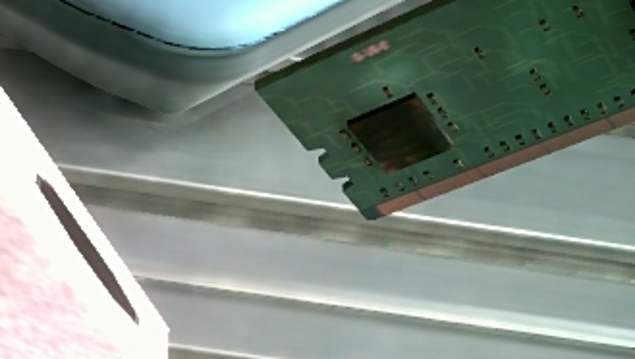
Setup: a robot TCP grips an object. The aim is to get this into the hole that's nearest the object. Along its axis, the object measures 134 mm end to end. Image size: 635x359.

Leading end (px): (313, 155)
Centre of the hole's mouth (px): (90, 254)
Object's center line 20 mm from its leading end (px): (456, 96)
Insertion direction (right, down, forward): [-0.89, 0.21, 0.41]
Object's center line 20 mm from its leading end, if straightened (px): (466, 115)
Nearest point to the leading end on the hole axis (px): (319, 198)
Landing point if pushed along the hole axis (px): (87, 213)
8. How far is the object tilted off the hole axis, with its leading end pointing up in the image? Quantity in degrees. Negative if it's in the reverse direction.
-8
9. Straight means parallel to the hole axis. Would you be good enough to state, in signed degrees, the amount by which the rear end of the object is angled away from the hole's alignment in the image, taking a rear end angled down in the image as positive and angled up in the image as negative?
-8°
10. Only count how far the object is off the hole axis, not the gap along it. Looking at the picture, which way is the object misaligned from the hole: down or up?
Up
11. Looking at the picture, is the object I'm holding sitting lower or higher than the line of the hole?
higher
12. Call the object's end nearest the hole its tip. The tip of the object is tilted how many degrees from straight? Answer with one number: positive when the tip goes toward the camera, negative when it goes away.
-8°
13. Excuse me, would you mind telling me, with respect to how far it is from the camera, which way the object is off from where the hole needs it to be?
Too far from the camera
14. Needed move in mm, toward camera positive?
3 mm
